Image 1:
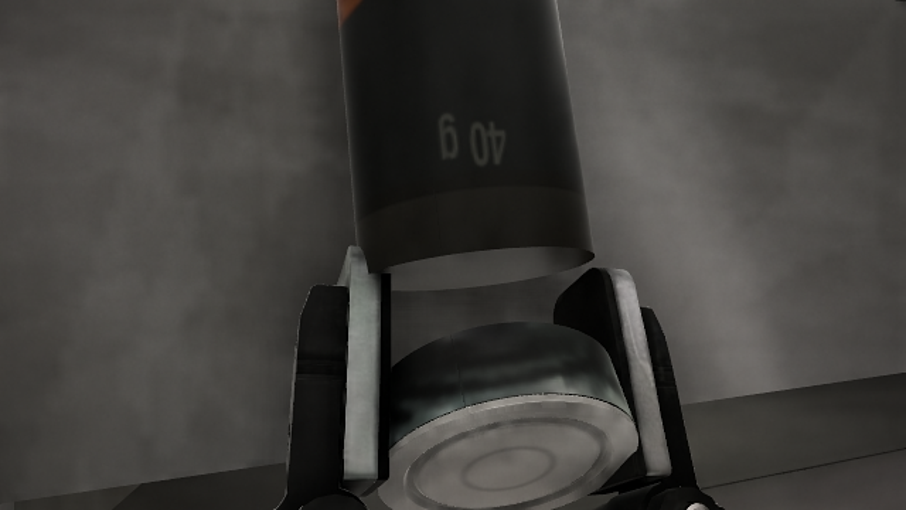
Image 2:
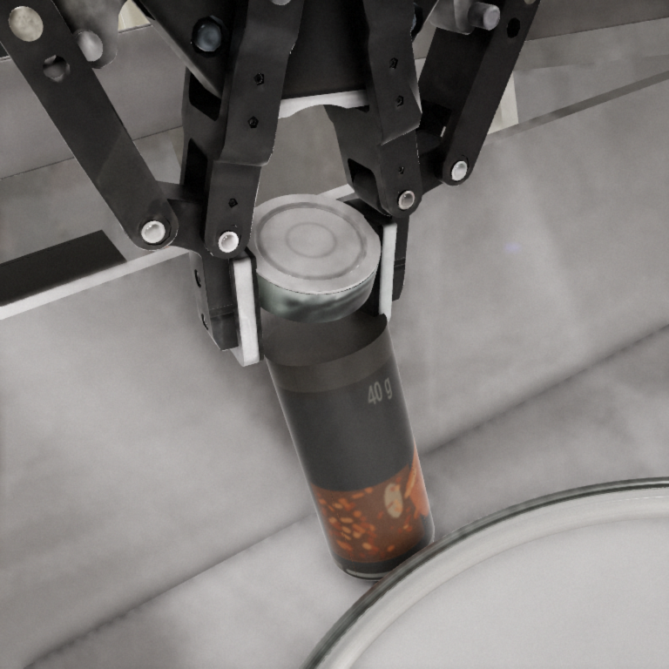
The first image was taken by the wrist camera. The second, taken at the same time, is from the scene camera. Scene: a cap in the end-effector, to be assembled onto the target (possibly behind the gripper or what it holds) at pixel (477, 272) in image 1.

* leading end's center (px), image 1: (493, 397)
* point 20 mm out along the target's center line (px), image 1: (490, 390)
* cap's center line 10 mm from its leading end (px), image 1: (504, 453)
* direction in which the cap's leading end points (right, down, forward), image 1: [-0.14, -0.72, 0.68]
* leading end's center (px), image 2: (306, 271)
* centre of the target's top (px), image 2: (324, 332)
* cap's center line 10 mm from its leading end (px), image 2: (310, 246)
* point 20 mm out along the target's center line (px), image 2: (308, 274)
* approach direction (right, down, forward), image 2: [0.24, 0.88, 0.42]
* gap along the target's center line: 21 mm
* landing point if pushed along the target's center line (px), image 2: (324, 333)
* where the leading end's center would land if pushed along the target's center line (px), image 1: (478, 272)
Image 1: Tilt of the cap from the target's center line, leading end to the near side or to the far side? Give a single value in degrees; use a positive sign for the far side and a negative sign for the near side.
33
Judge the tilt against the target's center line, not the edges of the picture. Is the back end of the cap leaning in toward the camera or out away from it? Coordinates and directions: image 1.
toward
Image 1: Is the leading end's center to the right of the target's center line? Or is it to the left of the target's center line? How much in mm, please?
0 mm
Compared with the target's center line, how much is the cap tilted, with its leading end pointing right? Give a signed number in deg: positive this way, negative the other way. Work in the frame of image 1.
-5
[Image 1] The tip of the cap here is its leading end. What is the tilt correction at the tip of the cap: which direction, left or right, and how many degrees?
Right, 5°
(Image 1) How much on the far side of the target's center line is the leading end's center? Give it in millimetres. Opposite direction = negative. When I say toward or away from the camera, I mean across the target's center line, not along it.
0
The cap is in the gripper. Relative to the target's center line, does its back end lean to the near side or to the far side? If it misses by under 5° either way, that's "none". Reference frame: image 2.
near side
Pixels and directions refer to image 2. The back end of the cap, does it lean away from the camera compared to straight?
No
